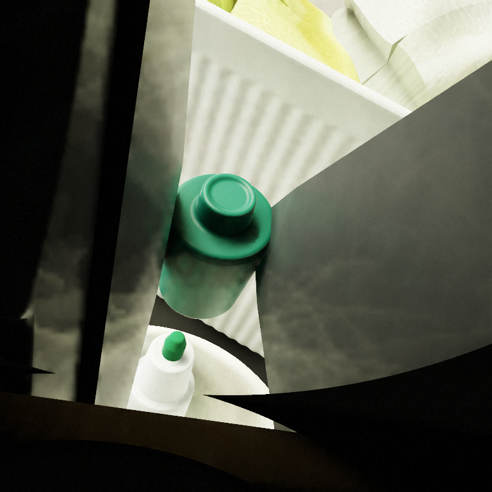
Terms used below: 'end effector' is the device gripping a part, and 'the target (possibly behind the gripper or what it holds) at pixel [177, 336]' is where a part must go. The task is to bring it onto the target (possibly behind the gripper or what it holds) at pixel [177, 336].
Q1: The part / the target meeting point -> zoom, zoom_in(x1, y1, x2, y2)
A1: zoom_in(90, 170, 290, 370)
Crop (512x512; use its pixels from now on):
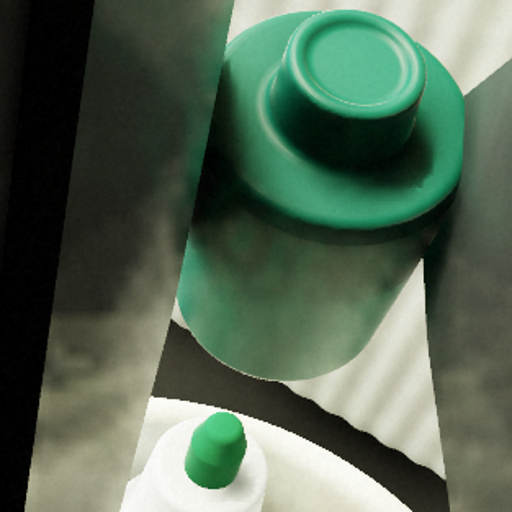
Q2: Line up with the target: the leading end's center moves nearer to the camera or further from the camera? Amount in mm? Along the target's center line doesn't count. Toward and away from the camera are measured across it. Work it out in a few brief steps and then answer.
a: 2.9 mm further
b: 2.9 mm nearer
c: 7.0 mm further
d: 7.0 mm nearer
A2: Leading end at (279, 291), target at (225, 426)
Gap along the axis ≈ 19.5 mm
Pushed straight on, it lands at (234, 399)
Its miss has a component of 28.1 px further from the camera
Scale that way ≈ 9.84 px/mm
Offset = 28.1 / 9.84 = 2.9 mm
So: b
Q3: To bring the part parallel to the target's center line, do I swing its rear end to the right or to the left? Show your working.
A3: Leading end at (279, 291)
20 mm back along its center line: (325, 144)
If it were straight, that would be at (339, 148)
The difference has a component of 14.8 px to the left
At about 14.17 px/mm, that's 14.8 / 14.17 = 1.0 mm
Its rear end leans asin(1.0 / 20) = 3° that way, so its leading end points to the right
So: right
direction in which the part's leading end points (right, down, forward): [-0.22, 0.57, 0.79]
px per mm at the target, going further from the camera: 10.0
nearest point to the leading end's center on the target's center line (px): (270, 320)
